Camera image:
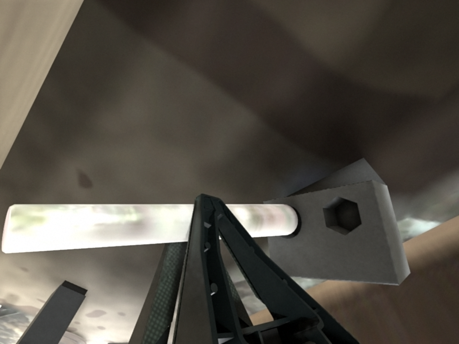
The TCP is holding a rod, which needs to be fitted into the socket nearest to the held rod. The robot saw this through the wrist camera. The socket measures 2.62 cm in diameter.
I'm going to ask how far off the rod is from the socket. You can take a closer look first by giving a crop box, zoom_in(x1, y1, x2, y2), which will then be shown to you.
zoom_in(210, 170, 310, 270)
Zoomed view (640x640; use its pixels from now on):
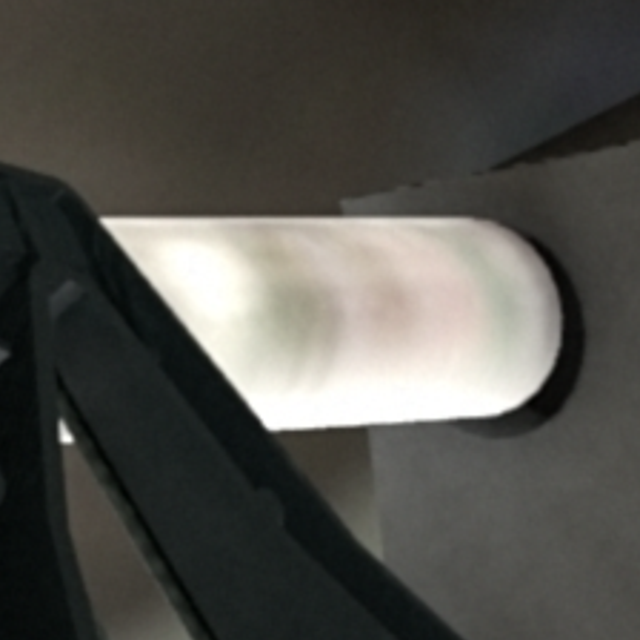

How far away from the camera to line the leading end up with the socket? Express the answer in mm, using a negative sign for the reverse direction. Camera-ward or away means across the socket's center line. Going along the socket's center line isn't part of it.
0

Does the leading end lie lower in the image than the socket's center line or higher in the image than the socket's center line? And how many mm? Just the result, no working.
Higher, 2 mm

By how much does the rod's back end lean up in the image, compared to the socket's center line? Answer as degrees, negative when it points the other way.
0

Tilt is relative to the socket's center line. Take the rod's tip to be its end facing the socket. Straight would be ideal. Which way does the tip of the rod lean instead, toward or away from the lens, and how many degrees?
Away from the lens, 4°

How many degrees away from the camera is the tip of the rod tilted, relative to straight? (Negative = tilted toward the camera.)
4°
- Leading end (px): [473, 315]
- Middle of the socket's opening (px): [487, 328]
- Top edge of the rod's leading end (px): [466, 219]
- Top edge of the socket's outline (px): [478, 220]
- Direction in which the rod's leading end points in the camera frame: [0.66, 0.14, 0.74]
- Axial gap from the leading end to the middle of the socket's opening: 2 mm
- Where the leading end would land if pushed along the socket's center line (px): [484, 315]
